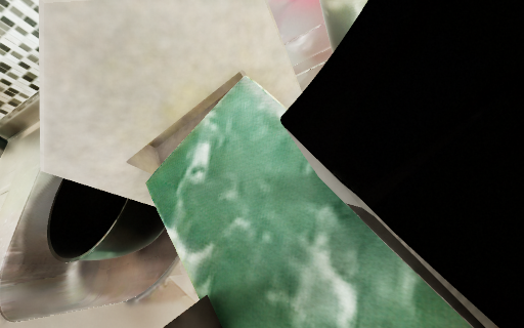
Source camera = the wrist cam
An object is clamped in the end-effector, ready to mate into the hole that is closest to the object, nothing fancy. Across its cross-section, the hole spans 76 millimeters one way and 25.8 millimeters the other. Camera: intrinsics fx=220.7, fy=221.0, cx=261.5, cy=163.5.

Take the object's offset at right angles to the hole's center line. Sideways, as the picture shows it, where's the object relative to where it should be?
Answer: Too far right
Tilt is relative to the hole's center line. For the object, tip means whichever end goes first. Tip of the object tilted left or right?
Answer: Left
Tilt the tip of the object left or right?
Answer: Right
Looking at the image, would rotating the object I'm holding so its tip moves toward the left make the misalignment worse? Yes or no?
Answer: Yes
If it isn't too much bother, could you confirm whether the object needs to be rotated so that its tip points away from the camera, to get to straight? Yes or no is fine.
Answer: Yes
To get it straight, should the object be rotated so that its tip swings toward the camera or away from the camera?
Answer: Away from the camera
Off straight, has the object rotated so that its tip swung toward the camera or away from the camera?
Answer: Toward the camera
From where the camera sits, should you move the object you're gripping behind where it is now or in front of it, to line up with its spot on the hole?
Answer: In front
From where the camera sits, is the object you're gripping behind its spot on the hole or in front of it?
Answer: Behind
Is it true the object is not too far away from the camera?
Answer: No
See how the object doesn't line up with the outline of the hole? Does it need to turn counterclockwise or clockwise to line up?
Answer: clockwise
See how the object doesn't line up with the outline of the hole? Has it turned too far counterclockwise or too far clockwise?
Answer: counterclockwise
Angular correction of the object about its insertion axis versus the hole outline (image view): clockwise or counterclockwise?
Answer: clockwise
